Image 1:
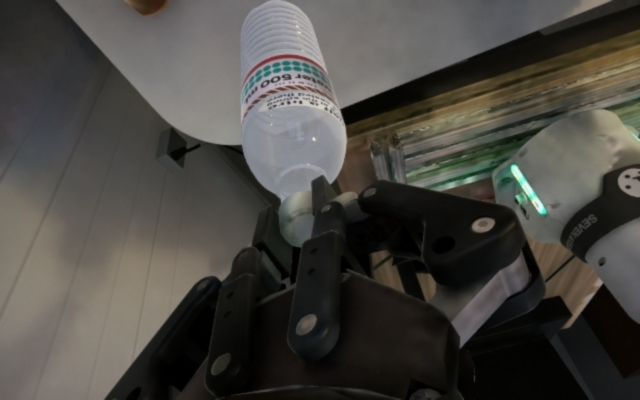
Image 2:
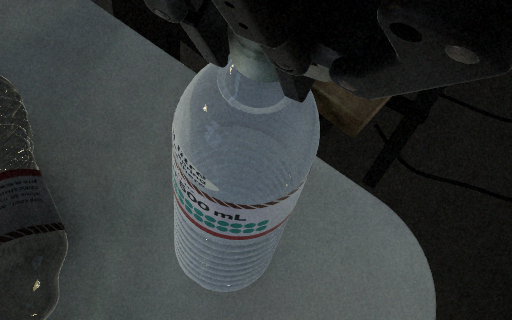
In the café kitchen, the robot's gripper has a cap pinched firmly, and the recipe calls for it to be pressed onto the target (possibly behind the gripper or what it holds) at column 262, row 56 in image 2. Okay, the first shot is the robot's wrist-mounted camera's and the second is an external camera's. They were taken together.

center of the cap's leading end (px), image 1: (304, 211)
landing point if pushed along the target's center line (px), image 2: (267, 55)
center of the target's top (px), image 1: (304, 204)
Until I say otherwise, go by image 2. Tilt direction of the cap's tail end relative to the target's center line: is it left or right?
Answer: left
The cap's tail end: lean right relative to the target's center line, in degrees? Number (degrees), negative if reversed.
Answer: -7
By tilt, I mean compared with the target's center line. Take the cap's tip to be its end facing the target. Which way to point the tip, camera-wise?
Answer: Toward the camera.
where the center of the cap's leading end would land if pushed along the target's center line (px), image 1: (304, 206)
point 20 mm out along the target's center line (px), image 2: (270, 16)
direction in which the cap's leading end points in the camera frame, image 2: [0.02, 0.42, 0.91]
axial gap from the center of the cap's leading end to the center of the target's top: 3.1 mm
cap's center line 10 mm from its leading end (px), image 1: (307, 224)
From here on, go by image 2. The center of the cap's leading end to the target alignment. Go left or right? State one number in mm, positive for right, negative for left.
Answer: -1.7
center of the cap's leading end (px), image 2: (268, 49)
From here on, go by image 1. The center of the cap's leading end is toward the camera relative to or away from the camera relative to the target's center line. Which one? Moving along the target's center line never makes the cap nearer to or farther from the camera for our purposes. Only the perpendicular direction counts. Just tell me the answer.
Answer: away
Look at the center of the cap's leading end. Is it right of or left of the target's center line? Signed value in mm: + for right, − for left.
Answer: -0.5
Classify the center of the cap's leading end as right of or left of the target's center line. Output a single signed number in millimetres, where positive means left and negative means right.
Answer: 0.5
